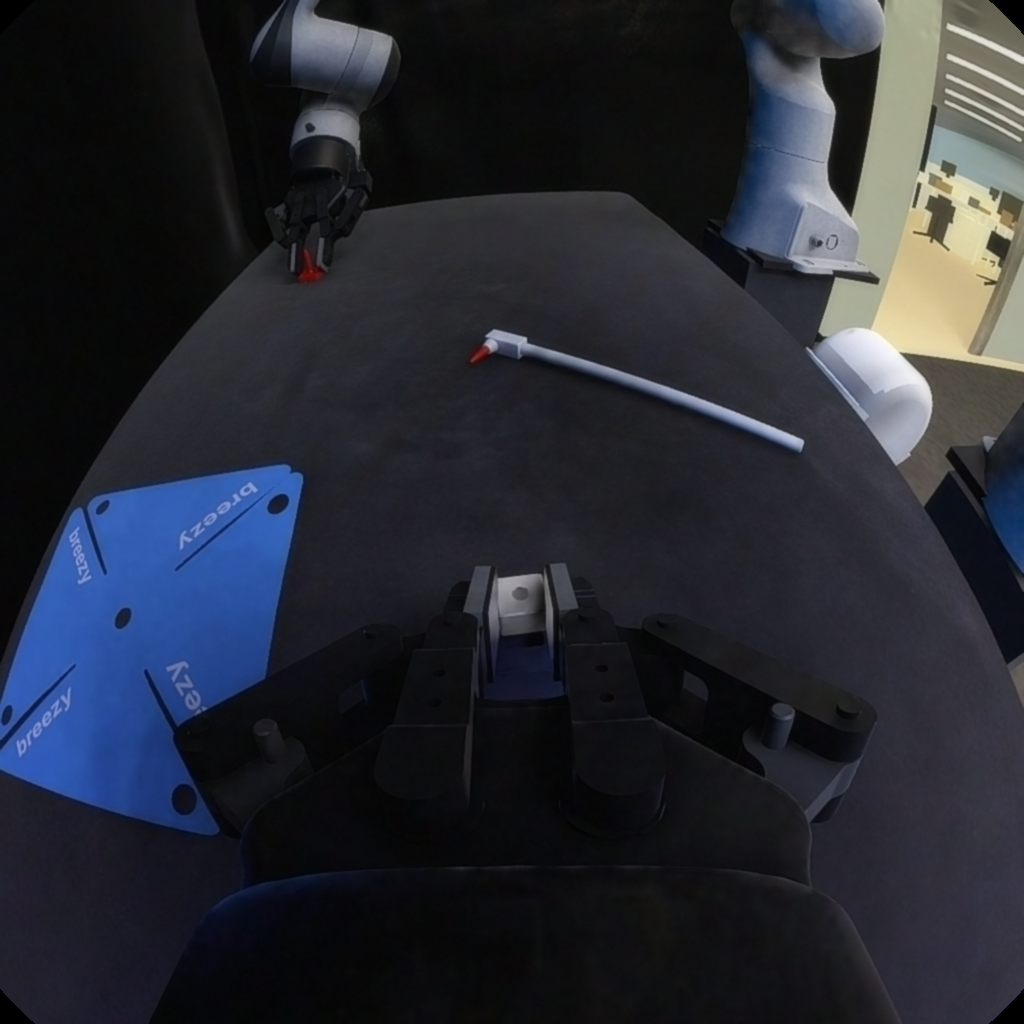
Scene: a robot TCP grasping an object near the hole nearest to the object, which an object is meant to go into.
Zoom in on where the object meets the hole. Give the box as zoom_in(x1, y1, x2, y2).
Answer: zoom_in(460, 550, 580, 670)
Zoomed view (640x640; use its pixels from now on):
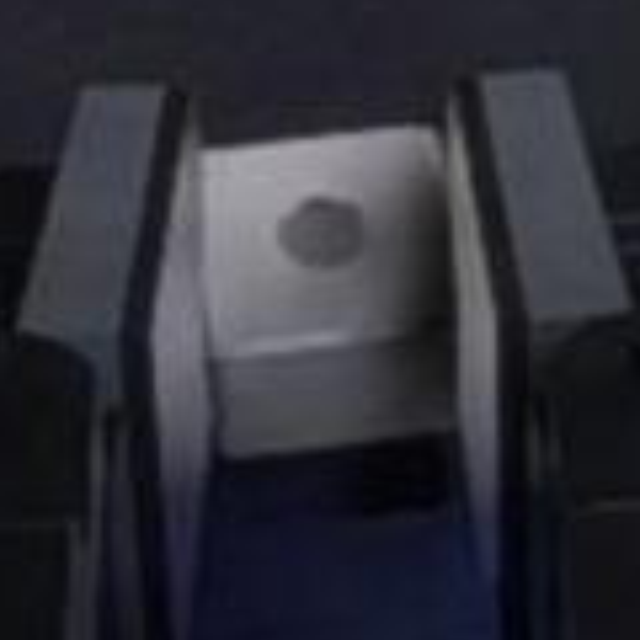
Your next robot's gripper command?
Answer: Tilt the object's back end 8.0 degrees to the near side, pivoting on its leading end. Roll it 4.9 degrees clockwise, as seen from its back end. Shift the object 0.15 cm left and 0.27 cm to the near side. Then guide it straight in.
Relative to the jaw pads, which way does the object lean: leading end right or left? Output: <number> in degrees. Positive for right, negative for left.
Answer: +0.6
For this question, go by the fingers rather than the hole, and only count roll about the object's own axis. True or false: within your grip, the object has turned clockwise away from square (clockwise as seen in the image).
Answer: False
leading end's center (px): (330, 345)
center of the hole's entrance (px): (311, 399)
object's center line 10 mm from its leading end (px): (324, 251)
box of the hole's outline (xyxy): [177, 277, 452, 525]
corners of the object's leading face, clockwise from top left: (193, 263), (436, 232), (476, 431), (217, 464)
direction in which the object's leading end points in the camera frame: [0.06, 0.75, 0.66]
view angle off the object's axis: 36.2 degrees
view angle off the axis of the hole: 27.0 degrees
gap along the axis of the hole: 0.24 cm
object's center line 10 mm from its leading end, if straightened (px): (326, 270)
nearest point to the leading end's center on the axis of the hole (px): (310, 382)
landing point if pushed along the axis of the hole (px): (332, 362)
